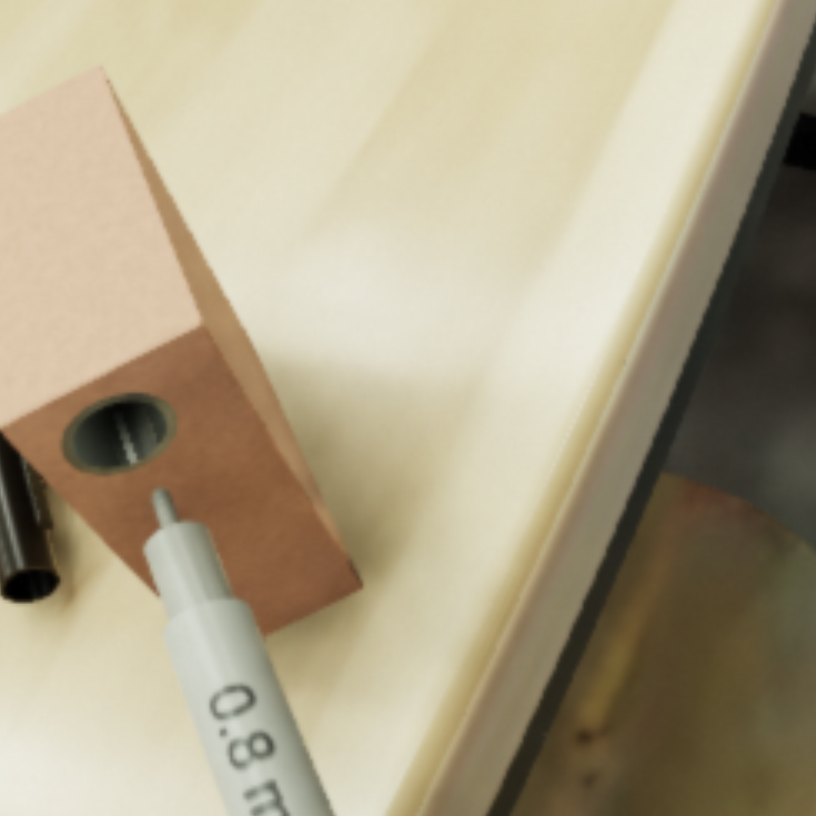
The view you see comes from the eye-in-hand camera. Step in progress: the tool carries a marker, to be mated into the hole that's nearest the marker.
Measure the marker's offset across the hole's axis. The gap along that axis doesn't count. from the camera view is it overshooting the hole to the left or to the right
to the right
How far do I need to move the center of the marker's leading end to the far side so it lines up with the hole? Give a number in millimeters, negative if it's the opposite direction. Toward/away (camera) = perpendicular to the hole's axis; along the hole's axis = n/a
-9
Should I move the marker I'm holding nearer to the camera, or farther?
I should move it nearer.
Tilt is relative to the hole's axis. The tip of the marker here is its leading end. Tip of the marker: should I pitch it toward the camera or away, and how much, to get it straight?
Away, 4°
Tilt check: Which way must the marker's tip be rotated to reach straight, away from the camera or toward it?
The tip must be rotated 4° away from the camera.
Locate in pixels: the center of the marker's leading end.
[158, 489]
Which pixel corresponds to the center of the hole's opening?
[119, 435]
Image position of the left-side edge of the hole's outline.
[73, 451]
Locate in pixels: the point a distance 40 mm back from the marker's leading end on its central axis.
[260, 762]
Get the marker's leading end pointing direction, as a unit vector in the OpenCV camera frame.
[-0.40, -0.76, 0.51]
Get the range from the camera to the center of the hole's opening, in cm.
15.3 cm
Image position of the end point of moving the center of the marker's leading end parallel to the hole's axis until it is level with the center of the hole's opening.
[152, 471]
